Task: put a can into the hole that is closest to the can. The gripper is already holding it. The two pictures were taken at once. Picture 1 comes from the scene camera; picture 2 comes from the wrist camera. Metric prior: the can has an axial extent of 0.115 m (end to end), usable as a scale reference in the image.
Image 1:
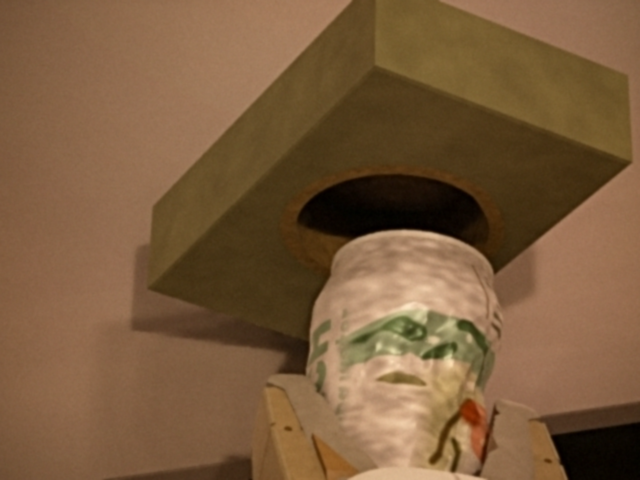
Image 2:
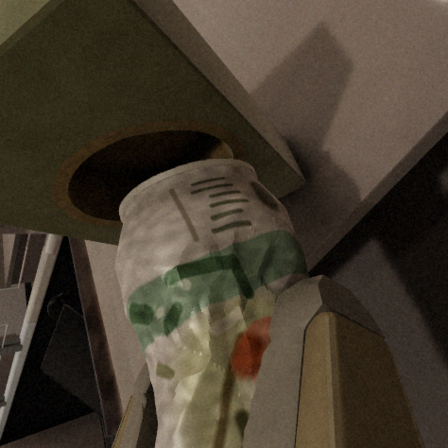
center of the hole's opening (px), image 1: (393, 229)
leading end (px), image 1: (412, 270)
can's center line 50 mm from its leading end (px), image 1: (402, 402)
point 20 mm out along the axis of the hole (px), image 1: (393, 279)
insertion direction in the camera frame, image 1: [0.02, -0.84, 0.55]
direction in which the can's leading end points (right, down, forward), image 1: [0.08, -0.86, 0.51]
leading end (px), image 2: (189, 195)
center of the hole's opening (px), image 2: (156, 182)
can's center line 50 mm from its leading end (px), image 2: (231, 325)
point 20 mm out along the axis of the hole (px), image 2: (168, 226)
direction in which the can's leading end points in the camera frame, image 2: [-0.32, -0.86, 0.40]
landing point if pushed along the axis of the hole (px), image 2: (182, 173)
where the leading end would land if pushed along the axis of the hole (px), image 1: (412, 244)
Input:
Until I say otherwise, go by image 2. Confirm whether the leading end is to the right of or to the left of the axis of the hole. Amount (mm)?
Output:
right, 11 mm
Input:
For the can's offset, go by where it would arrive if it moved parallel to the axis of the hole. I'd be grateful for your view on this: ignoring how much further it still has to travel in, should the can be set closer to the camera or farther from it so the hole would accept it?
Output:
farther
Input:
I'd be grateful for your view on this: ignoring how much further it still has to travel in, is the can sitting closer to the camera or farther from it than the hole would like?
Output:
closer
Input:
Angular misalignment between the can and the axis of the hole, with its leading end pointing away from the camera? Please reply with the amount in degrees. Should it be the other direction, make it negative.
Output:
-4
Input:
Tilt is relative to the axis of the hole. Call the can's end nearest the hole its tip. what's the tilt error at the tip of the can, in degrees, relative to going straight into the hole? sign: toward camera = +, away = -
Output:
+4°
